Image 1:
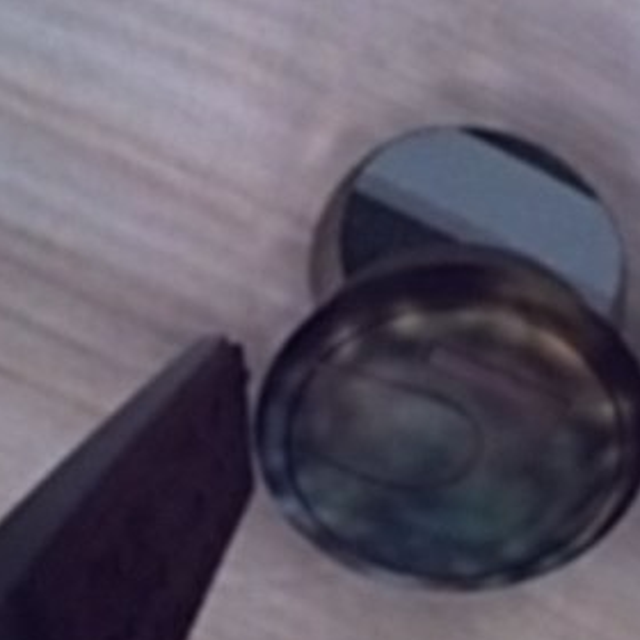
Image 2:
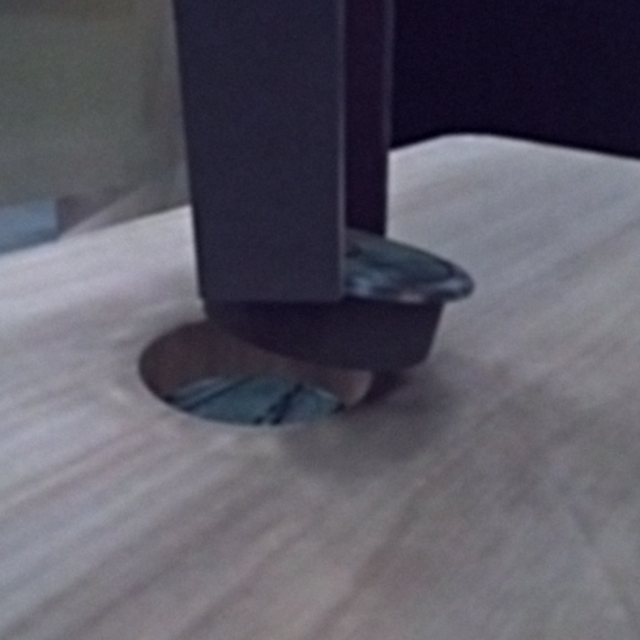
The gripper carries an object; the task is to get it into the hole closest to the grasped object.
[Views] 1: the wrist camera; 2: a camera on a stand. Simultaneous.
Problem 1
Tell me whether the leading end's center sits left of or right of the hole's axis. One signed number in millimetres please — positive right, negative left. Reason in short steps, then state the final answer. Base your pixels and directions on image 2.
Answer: Leading end at (315, 325), hole at (255, 361)
Gap along the axis ≈ 9.3 mm
Pushed straight in, it lands at (311, 369)
Its miss has a component of 56.9 px right
Scale that way ≈ 5.19 px/mm
Offset = 56.9 / 5.19 = 11.0 mm
Final answer: 11.0
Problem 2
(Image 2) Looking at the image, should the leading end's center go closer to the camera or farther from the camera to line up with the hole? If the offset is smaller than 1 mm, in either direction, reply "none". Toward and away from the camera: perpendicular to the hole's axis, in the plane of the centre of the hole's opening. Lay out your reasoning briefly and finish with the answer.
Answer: Image 2: leading end at (315, 325), hole at (255, 361)
Image 1: leading end at (455, 387), hole at (463, 286)
Let g be the gap along the axis, d the offset away from image 2's camera, and s the offset to the right in image 2
s ≈ 10.9 mm
In image 2 it looks 7.0 mm out along the axis: 0.88 g + 0.47 d - 0.02 s = 7.0
In image 1 it looks 4.5 mm across the axis (right is positive): 0.83 d + 0.56 s = 4.5
Solving: g = 9.2 mm, d = -1.9 mm
Final answer: farther
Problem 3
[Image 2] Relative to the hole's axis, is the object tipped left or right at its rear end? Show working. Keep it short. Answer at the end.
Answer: Leading end at (315, 325)
10 mm back along its center line: (327, 272)
If it were straight, that would be at (319, 274)
The difference has a component of 8.0 px right
At about 5.65 px/mm, that's 8.0 / 5.65 = 1.4 mm
Its rear end leans asin(1.4 / 10) = 8° that way, so its leading end points left
Final answer: right
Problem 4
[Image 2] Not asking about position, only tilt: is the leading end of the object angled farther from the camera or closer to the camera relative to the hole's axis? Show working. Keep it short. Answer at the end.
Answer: If it were straight, the object would be seen about 65° from end-on
It's seen about 73° from end-on
Its rear end leans 73 - 65 = 8° farther from the camera, so its leading end points closer to the camera
Final answer: closer
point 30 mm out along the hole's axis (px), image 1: (423, 377)
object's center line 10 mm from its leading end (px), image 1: (456, 430)
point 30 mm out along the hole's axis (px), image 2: (260, 207)
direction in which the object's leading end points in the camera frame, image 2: [-0.18, 0.89, 0.41]
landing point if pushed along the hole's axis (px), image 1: (465, 359)
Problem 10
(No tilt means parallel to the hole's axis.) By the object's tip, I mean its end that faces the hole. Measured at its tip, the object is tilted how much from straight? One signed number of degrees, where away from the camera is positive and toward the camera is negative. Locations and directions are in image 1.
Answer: -3°
